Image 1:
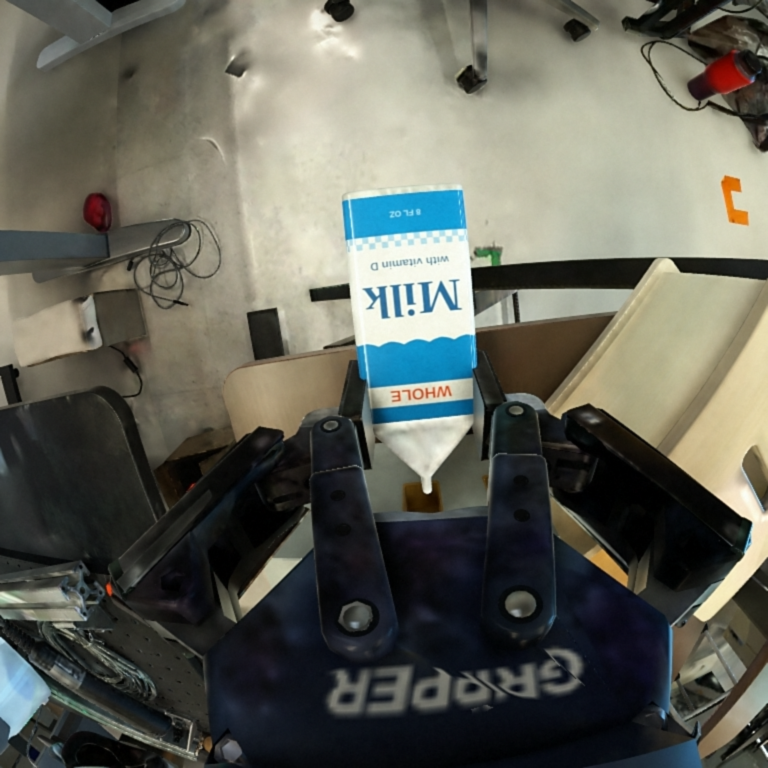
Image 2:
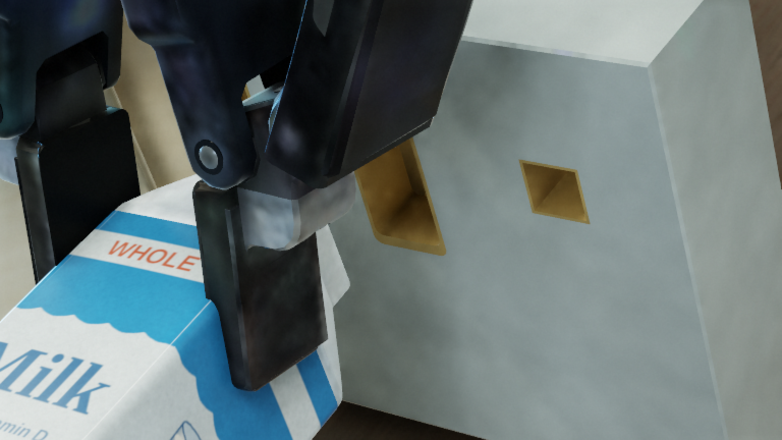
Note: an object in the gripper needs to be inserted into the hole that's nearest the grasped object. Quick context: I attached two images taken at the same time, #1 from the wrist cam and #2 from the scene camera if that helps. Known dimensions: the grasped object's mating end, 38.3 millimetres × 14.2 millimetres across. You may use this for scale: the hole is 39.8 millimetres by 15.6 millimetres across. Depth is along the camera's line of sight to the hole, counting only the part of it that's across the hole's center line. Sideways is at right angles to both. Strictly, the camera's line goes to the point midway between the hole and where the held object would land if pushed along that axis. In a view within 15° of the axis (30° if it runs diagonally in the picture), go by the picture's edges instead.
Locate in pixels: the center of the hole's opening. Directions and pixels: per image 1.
(422, 507)
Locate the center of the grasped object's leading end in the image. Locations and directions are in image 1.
(423, 471)
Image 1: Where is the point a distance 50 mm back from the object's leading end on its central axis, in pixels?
(413, 349)
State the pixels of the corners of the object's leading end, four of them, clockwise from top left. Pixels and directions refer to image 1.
(417, 453), (424, 452), (432, 494), (423, 495)
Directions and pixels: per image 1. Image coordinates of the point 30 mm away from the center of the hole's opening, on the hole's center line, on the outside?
(416, 445)
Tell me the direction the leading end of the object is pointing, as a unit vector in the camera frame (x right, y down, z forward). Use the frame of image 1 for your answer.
[0.10, 0.96, 0.26]
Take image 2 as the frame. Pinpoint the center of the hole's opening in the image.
(384, 159)
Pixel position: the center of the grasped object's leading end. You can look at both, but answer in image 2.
(318, 208)
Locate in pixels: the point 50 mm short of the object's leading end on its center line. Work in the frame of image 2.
(155, 385)
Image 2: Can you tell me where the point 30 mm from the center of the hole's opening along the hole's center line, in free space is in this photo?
(295, 255)
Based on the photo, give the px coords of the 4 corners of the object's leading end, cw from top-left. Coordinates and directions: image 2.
(281, 127), (295, 129), (354, 285), (340, 282)
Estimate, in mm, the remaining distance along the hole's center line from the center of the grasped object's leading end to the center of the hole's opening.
18.8 mm
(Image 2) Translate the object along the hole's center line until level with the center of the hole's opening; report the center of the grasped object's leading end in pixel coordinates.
(374, 149)
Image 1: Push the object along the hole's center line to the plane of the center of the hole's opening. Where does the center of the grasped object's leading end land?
(427, 509)
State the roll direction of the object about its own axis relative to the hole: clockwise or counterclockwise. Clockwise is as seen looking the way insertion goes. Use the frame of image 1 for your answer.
counterclockwise
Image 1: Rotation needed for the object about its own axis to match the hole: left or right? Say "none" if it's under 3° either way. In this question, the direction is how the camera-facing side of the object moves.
none
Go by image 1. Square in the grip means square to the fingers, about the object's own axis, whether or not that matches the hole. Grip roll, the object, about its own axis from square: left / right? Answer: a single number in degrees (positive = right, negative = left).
2
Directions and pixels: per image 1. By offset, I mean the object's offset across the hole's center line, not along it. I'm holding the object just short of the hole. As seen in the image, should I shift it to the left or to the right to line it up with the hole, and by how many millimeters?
To the left, 1.8 mm
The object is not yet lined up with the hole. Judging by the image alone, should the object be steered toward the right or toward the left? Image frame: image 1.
Toward the left
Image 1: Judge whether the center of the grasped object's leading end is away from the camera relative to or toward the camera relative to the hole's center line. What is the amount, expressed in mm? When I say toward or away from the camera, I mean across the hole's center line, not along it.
toward, 2.1 mm
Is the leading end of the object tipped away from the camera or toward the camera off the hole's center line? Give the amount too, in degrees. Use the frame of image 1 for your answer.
toward, 1°
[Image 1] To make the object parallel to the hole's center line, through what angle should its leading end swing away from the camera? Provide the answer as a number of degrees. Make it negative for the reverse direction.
1
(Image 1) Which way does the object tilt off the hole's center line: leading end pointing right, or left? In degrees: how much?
left, 1°
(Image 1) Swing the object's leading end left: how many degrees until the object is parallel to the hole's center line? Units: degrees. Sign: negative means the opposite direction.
-1
